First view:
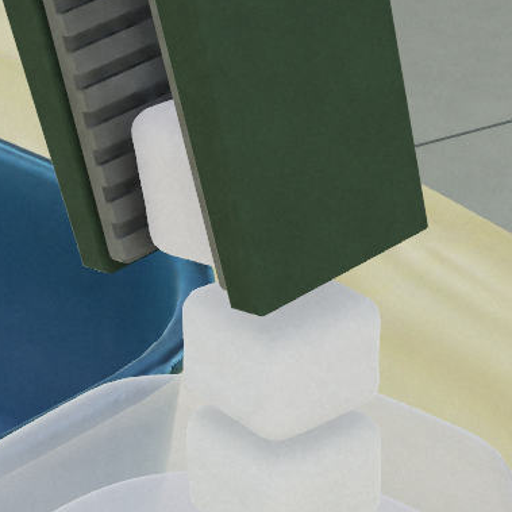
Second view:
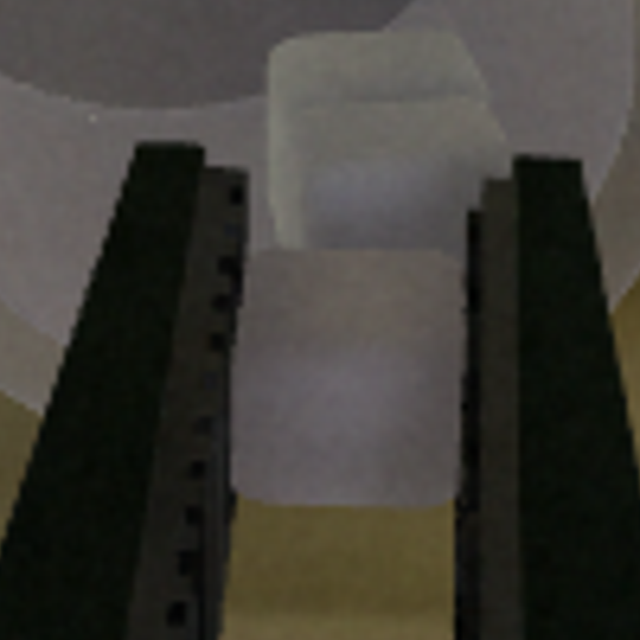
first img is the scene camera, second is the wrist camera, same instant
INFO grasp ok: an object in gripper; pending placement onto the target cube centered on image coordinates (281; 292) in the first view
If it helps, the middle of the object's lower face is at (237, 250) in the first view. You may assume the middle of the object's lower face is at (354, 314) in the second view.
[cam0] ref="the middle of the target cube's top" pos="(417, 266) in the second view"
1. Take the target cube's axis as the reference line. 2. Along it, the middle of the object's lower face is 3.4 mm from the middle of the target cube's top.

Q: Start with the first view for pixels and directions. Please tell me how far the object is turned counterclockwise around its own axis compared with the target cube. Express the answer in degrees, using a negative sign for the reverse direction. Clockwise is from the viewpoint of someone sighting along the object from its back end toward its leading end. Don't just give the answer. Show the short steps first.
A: Across its leading end, its midline runs from (191, 269) to (281, 232)
Matched to the target cube, that would run from (191, 269) to (281, 232)
So it's rolled about 0°
Final answer: 0
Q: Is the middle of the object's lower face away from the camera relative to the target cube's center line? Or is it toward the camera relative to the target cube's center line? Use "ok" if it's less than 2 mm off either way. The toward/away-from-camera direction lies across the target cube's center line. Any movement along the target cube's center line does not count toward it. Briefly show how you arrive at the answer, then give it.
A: The first view: leading end at (237, 250), target cube at (281, 292)
The second view: leading end at (354, 314), target cube at (417, 266)
Let g be the gap along the axis, d the offset away from the first view's camera, and s the offset to the right in the first view
s ≈ -4.6 mm
In the first view it looks 4.3 mm out along the axis: 0.89 g + 0.47 d + 0.01 s = 4.3
In the second view it looks 1.3 mm out along the axis: 0.5 g - 0.77 d - 0.4 s = 1.3
Solving: g = 3.4 mm, d = 2.9 mm
Final answer: away
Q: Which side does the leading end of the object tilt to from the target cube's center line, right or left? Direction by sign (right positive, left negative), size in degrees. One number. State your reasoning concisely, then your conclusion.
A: Leading end at (237, 250)
10 mm back along its center line: (221, 160)
If it were straight, that would be at (237, 164)
The difference has a component of 16.1 px left
At about 9.65 px/mm, that's 16.1 / 9.65 = 1.7 mm
Its back end leans asin(1.7 / 10) = 10° that way, so its leading end points right
Final answer: 10
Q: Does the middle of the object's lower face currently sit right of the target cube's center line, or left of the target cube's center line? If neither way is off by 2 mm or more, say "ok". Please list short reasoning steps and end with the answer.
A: Leading end at (237, 250), target cube at (281, 292)
Gap along the axis ≈ 3.4 mm
Pushed straight on, it lands at (237, 279)
Its miss has a component of 43.9 px left
Scale that way ≈ 9.54 px/mm
Offset = 43.9 / 9.54 = 4.6 mm
Final answer: left
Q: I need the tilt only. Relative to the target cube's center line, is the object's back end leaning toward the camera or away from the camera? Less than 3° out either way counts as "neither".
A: away
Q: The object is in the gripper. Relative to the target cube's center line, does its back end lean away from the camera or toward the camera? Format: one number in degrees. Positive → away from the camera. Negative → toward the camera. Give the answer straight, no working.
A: 8
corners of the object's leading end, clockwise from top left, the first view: (147, 257), (236, 222), (329, 243), (238, 281)
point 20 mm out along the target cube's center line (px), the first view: (282, 116)
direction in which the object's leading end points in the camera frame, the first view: [0.18, 0.95, 0.24]
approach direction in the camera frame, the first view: [0.02, 0.92, 0.39]
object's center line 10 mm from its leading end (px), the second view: (348, 389)
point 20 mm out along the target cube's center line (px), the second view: (477, 406)
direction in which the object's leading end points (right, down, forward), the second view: [-0.01, -0.41, 0.91]
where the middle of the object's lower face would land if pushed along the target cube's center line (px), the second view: (346, 292)
